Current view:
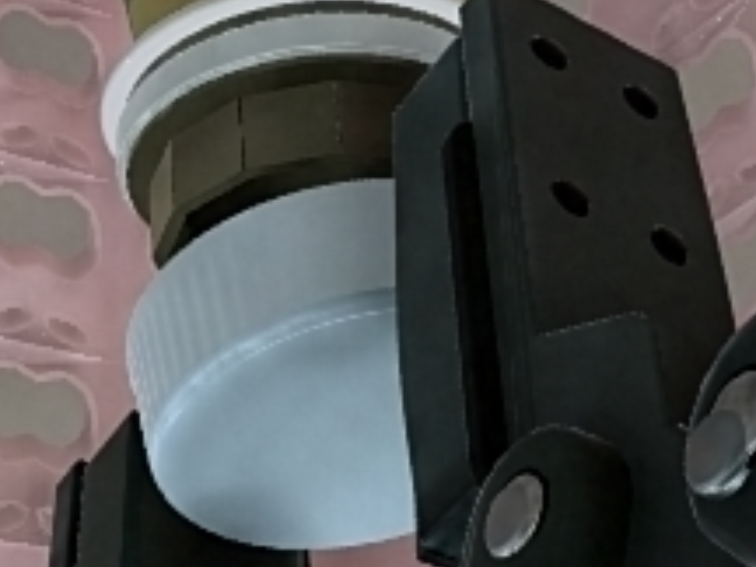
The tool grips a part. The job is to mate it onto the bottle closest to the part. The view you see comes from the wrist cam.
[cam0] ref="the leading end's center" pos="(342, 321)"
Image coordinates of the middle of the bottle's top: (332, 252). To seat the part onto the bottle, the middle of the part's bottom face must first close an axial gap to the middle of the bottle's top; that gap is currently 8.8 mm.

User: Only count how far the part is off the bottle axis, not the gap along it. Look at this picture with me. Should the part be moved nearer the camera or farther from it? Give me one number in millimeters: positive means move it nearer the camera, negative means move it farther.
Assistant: -2.7 mm

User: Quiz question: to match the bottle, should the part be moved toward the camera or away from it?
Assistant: Away from it

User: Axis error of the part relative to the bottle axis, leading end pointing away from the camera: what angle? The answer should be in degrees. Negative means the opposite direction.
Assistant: 9

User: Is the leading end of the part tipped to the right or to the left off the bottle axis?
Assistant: Left

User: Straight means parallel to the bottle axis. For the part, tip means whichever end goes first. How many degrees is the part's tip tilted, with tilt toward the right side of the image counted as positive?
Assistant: -6°

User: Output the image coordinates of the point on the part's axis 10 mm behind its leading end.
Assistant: (364, 410)

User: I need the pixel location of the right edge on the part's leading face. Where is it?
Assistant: (549, 280)

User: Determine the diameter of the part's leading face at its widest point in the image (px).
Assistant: 432 px

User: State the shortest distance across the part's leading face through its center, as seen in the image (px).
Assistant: 254 px

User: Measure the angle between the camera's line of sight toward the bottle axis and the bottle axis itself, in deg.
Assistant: 60 deg

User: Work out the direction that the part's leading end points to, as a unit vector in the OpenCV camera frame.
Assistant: [-0.25, -0.76, 0.60]

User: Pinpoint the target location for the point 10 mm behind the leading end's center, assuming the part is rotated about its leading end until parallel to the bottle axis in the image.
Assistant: (352, 421)

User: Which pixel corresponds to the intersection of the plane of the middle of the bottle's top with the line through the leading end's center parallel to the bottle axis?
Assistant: (333, 237)
